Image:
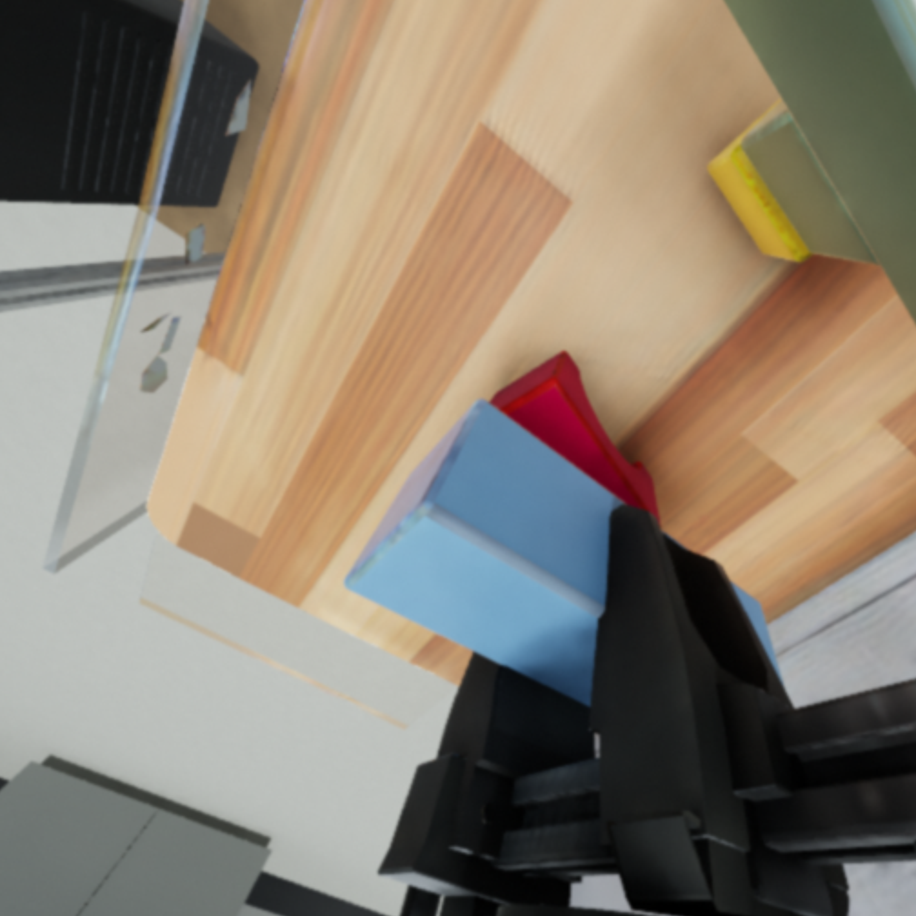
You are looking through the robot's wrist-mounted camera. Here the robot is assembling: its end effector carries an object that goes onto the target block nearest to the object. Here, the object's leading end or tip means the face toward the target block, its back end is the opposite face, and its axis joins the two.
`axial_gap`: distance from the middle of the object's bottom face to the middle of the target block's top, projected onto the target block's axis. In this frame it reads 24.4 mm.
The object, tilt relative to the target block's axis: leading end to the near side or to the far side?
Near side

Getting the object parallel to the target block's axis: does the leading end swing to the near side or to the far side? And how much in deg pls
Far side, 8.8°

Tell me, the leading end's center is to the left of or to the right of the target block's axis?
Right

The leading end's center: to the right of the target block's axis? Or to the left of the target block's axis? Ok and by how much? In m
Right, 0.0093 m

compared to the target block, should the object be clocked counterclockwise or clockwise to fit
clockwise

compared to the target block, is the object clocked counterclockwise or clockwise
counterclockwise

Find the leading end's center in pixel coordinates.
(598, 541)

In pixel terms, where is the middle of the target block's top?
(569, 483)

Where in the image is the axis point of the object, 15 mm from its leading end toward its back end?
(595, 598)

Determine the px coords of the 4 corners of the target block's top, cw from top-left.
(466, 431), (555, 376), (664, 531), (580, 567)

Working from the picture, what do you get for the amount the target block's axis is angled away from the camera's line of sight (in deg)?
34.8°

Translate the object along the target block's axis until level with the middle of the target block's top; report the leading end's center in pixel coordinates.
(600, 483)
